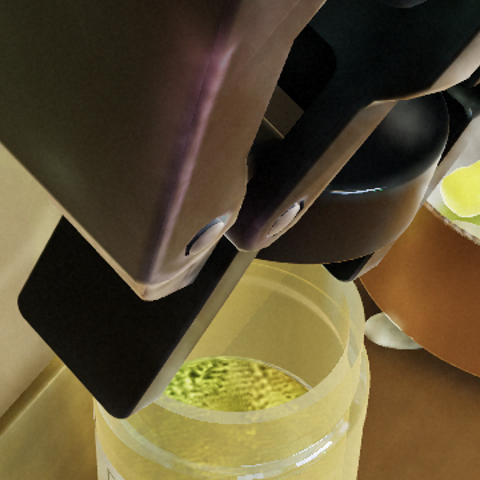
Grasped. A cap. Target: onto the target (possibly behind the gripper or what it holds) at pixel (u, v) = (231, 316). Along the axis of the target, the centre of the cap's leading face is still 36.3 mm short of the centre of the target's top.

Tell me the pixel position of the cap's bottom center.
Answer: [255, 148]
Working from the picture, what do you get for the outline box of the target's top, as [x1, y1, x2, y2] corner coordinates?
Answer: [99, 218, 362, 424]
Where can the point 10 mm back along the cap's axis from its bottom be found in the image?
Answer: [277, 87]
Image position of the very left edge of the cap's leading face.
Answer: [89, 110]
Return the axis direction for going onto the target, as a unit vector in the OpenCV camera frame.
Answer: [0.06, 0.67, 0.74]
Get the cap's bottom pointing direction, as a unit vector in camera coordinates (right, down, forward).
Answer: [-0.20, 0.74, 0.65]
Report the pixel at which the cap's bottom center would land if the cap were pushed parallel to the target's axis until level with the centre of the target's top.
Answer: [248, 323]
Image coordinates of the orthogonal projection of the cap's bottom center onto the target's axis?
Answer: [236, 140]
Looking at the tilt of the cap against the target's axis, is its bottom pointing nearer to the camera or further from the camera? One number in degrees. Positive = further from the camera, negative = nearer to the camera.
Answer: -8
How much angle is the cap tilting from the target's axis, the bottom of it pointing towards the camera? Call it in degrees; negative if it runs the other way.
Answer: +8
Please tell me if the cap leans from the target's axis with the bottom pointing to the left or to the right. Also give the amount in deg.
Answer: Left, 14 degrees
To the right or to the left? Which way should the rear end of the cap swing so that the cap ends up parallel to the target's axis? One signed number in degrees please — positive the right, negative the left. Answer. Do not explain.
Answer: -14
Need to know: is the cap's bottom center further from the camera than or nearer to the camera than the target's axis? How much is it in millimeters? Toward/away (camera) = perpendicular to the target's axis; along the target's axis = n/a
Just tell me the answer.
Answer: Nearer, 1.3 mm
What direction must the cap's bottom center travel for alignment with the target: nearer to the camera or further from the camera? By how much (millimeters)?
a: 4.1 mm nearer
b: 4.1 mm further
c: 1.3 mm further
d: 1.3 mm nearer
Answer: c
